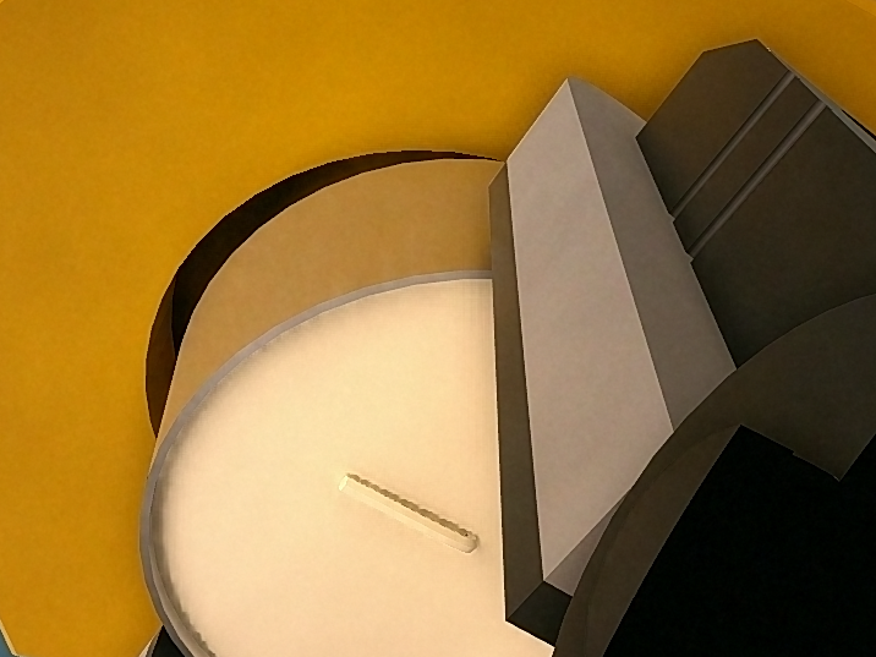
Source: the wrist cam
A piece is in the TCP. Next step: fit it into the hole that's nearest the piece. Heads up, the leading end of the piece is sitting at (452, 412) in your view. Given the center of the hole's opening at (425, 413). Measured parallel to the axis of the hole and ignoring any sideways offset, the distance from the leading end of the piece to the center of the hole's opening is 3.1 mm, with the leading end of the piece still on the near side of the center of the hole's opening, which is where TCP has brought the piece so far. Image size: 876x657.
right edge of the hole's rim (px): (696, 415)
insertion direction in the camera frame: [-0.04, -0.57, 0.82]
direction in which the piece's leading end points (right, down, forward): [-0.10, -0.57, 0.81]
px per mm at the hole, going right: 13.5
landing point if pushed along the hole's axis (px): (452, 388)
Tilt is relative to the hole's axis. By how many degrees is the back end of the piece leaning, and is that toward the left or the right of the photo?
3.9°, toward the right.
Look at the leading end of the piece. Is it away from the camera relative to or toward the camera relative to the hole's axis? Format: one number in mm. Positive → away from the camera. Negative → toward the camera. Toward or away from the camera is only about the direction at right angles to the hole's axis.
-2.2
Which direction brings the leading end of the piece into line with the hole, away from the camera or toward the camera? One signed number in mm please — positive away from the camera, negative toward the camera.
2.2
